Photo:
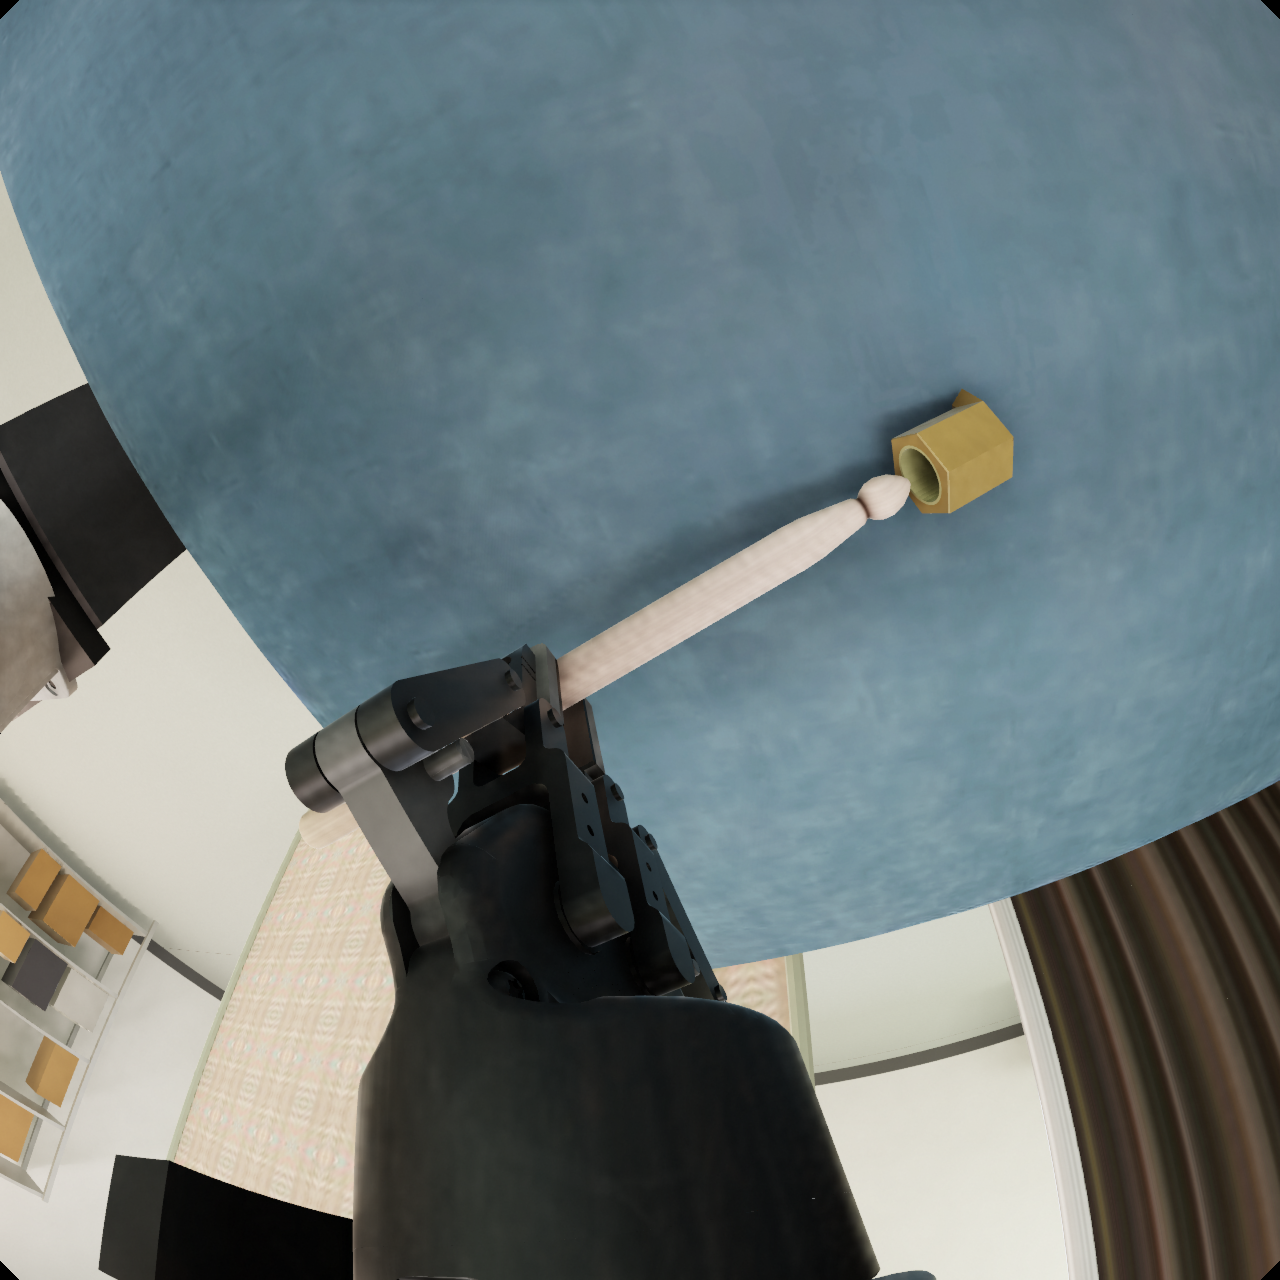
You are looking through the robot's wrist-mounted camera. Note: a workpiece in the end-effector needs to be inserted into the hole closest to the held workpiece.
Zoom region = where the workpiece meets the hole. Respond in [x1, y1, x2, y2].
[800, 410, 980, 590]
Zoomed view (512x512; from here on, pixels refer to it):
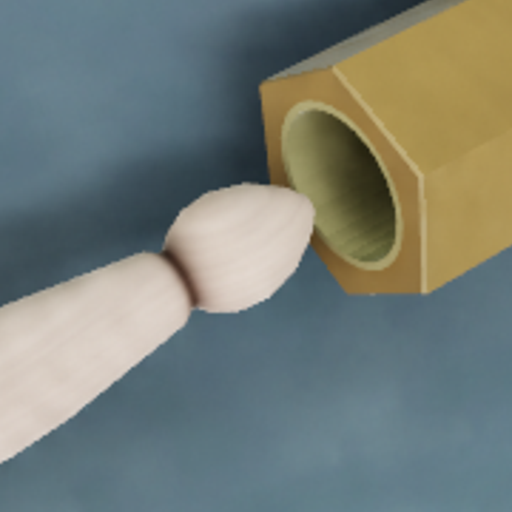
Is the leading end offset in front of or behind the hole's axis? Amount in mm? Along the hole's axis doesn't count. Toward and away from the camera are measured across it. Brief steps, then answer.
Leading end at (310, 203), hole at (340, 186)
Gap along the axis ≈ 0.3 mm
Pushed straight in, it lands at (311, 202)
Its miss has a component of 32.9 px away from the viewer
Scale that way ≈ 4.47 px/mm
Offset = 32.9 / 4.47 = 7.4 mm
So: Behind, 7.4 mm
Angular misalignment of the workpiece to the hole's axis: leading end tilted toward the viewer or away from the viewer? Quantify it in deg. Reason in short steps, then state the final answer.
Leading end at (310, 203)
30 mm back along its center line: (102, 326)
If it were straight, that would be at (105, 312)
The difference has a component of 10.9 px away from the viewer
At about 3.53 px/mm, that's 10.9 / 3.53 = 3.1 mm
Its back end leans asin(3.1 / 30) = 6° that way, so its leading end points toward the viewer
So: Toward, 6°
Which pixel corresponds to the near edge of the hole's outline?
(379, 165)
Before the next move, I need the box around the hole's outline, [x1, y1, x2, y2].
[286, 108, 396, 262]
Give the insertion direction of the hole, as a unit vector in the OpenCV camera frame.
[0.88, -0.48, 0.03]
